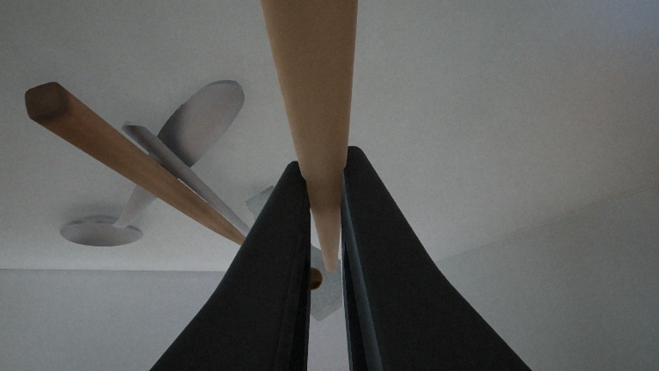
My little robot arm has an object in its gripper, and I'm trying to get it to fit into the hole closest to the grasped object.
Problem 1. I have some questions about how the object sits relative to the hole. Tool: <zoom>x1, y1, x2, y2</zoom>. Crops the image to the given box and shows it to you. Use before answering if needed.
<zoom>280, 210, 390, 320</zoom>
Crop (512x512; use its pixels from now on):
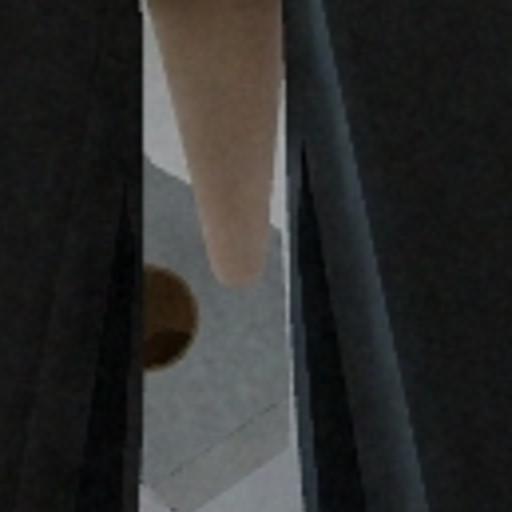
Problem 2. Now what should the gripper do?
Move the object 8.2 mm left and 3.1 mm down in the image. Then guide it straight in.
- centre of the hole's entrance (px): [146, 318]
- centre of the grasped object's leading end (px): [238, 261]
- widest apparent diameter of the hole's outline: 99 px
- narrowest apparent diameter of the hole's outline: 94 px
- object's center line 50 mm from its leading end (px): [227, 114]
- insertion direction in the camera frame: [0.02, 0.35, 0.94]
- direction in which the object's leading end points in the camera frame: [0.02, 0.35, 0.94]
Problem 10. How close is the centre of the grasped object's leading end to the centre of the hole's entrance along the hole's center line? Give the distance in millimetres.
Hard to tell from nearly end-on: roughly 2 to 20 mm. A side view would help.
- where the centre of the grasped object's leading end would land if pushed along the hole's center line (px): [240, 282]
